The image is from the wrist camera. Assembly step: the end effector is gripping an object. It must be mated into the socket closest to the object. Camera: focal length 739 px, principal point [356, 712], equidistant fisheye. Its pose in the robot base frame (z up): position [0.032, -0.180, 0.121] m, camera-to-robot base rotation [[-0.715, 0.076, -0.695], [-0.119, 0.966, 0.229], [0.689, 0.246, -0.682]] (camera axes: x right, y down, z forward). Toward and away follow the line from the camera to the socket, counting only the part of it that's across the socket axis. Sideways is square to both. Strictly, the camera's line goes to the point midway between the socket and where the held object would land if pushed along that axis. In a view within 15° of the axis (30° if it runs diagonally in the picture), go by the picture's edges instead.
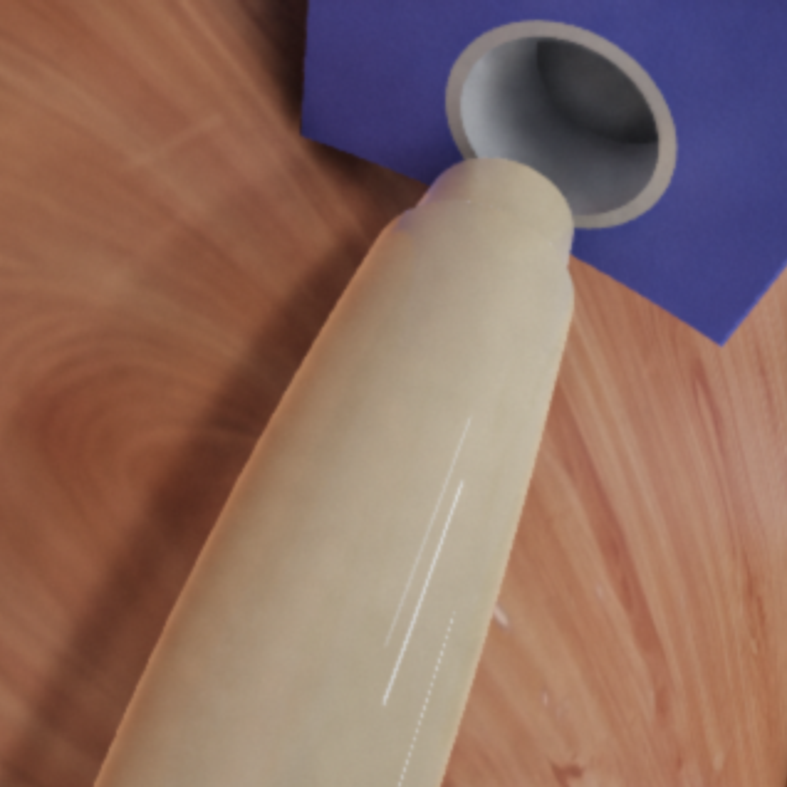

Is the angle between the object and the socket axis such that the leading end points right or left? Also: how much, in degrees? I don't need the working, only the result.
left, 10 deg
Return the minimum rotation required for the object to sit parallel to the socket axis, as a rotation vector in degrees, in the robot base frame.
[-8, 6, -5]
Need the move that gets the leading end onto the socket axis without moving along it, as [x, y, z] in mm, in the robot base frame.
[9.9, -7.1, 15.4]
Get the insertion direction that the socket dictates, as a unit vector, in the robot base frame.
[-0.58, -0.82, 0.00]
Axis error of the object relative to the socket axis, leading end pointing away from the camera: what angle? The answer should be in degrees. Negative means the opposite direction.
+7
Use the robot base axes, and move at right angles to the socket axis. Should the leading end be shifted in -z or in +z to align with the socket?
+z
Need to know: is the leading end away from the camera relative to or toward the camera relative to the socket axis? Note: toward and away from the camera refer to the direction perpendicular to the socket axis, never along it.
away
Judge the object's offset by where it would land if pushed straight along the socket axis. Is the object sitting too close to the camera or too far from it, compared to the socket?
Too far
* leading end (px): [500, 216]
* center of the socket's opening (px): [556, 129]
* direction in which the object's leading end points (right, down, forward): [0.33, -0.90, 0.27]
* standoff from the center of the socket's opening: 3.5 mm
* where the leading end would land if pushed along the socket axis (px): [508, 207]
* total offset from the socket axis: 19.7 mm
